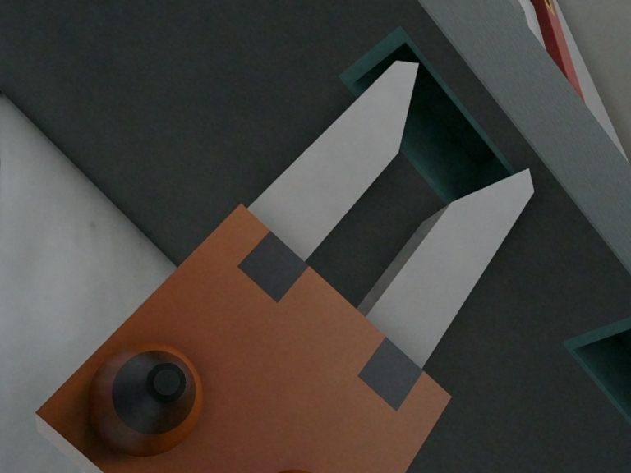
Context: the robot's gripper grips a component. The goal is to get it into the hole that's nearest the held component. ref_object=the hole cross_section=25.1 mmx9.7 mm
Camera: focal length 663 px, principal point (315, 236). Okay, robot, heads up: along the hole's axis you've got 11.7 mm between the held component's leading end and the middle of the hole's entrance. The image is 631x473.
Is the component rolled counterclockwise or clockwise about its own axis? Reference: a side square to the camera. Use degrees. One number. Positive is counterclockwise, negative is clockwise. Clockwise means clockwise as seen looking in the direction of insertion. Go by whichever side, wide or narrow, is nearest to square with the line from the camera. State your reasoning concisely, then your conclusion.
Across its leading end, its midline runs from (396, 68) to (521, 187)
Square to the camera, that would run from (391, 75) to (528, 182)
So it's rolled about 8° clockwise
Answer: -8
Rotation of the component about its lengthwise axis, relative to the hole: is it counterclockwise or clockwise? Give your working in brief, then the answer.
Across its leading end, its midline runs from (396, 68) to (521, 187)
Matched to the hole, that would run from (405, 60) to (509, 192)
So it's rolled about 11° counterclockwise
Answer: Counterclockwise
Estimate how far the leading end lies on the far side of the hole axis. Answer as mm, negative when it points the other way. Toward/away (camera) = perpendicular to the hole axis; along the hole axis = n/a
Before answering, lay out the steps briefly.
Leading end at (459, 128), hole at (435, 135)
Gap along the axis ≈ 11.7 mm
Pushed straight in, it lands at (474, 90)
Its miss has a component of 55.6 px towards the camera
Scale that way ≈ 7.01 px/mm
Offset = 55.6 / 7.01 = 7.9 mm
Answer: -7.9
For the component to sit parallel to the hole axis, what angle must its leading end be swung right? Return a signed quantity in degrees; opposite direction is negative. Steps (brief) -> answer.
Leading end at (459, 128)
30 mm back along its center line: (308, 316)
If it were straight, that would be at (398, 287)
The difference has a component of 75.0 px left
At about 11.5 px/mm, that's 75.0 / 11.5 = 6.5 mm
Its tail end leans asin(6.5 / 30) = 13° that way, so its leading end points right
Answer: -13
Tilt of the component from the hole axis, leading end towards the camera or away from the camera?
Towards
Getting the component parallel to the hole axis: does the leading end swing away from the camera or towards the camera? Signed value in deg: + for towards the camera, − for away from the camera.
-19
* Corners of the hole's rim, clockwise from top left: (351, 84), (405, 41), (520, 185), (462, 217)
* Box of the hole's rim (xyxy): [351, 41, 520, 217]
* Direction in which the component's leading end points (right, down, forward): [0.58, -0.66, 0.48]
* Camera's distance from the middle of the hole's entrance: 9.3 cm
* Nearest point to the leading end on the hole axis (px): (417, 176)
